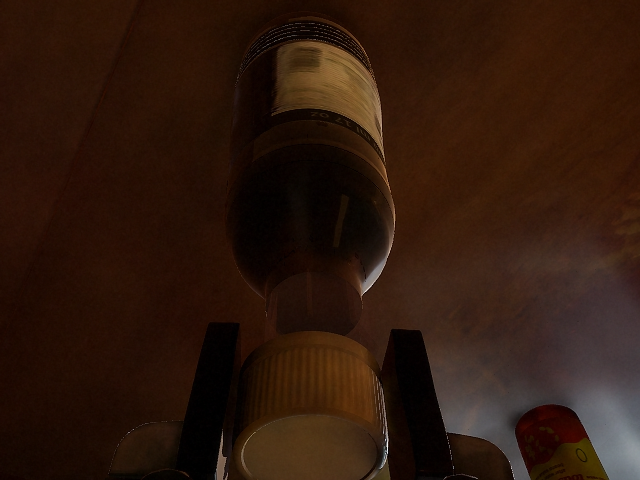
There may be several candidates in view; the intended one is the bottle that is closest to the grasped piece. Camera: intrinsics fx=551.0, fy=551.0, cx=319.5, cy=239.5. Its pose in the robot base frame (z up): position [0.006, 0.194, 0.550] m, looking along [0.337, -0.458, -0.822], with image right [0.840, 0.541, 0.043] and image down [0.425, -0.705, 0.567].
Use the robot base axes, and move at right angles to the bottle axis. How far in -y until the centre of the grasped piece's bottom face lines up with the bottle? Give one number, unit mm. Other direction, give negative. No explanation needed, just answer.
-3.9
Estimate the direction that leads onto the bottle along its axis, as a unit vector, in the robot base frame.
[0.00, 0.00, -1.00]
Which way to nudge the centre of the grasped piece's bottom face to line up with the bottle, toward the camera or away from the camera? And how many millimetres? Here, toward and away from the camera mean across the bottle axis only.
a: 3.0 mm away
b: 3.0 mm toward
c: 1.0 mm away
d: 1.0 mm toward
b
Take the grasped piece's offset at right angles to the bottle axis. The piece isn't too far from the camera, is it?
Yes, it is.
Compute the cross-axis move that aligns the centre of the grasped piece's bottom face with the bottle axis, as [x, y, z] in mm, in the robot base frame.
[0.4, 3.9, 0.0]
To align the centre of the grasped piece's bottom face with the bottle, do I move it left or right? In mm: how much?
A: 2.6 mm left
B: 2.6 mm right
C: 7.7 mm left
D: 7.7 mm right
B
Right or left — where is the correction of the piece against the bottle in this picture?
Right
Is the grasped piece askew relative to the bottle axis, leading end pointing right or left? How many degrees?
Right, 1°
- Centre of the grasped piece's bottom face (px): (310,381)
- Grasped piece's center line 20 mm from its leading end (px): (310,459)
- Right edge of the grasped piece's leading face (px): (382,379)
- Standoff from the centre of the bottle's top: 4.8 mm
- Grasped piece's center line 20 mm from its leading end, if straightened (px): (313,458)
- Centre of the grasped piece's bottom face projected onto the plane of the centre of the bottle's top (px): (309,366)
